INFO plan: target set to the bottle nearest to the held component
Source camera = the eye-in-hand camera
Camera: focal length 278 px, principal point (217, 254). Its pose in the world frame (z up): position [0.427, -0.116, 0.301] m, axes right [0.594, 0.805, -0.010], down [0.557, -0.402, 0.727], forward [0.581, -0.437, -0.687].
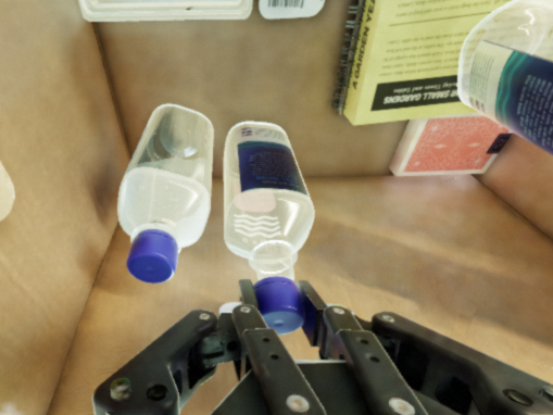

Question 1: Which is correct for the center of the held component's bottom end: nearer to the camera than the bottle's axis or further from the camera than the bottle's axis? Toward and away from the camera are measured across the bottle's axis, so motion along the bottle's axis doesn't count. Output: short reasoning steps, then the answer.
Leading end at (273, 290), bottle at (276, 279)
Gap along the axis ≈ 13.3 mm
Pushed straight on, it lands at (270, 273)
Its miss has a component of 6.5 px nearer to the camera
Scale that way ≈ 0.98 px/mm
Offset = 6.5 / 0.98 = 6.6 mm
=> nearer

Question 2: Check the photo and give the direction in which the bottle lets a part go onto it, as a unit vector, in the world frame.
[0.00, 0.00, -1.00]

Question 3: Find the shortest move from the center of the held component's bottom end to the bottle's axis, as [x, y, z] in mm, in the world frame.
[7.3, 0.0, 0.0]

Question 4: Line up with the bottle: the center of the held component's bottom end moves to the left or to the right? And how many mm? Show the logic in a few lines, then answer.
Leading end at (273, 290), bottle at (276, 279)
Gap along the axis ≈ 13.3 mm
Pushed straight on, it lands at (270, 273)
Its miss has a component of 4.5 px to the left
Scale that way ≈ 1.6 px/mm
Offset = 4.5 / 1.6 = 2.8 mm
=> 2.8 mm right

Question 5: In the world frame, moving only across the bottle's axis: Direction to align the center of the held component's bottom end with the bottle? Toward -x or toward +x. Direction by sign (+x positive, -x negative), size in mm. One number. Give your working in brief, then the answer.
Move to the right ≈ 2.8 mm, along [0.38, 0.93, 0.00]
Move further from the camera ≈ 6.7 mm, along [0.93, -0.38, 0.00]
x: 2.8 × 0.38 + 6.7 × 0.93 = 7.3 mm
=> 7.3

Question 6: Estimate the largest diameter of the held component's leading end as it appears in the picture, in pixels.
49

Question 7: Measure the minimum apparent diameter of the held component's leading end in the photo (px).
29

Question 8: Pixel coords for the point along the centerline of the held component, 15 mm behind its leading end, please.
(276, 312)

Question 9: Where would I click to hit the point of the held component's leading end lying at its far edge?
(275, 304)

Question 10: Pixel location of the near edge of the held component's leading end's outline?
(270, 275)

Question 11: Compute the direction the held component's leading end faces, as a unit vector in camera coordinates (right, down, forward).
[0.02, -0.71, 0.70]

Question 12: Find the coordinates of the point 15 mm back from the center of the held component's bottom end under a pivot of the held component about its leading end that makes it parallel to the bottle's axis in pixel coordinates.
(277, 312)

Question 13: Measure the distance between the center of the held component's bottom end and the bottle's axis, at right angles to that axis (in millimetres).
7.3
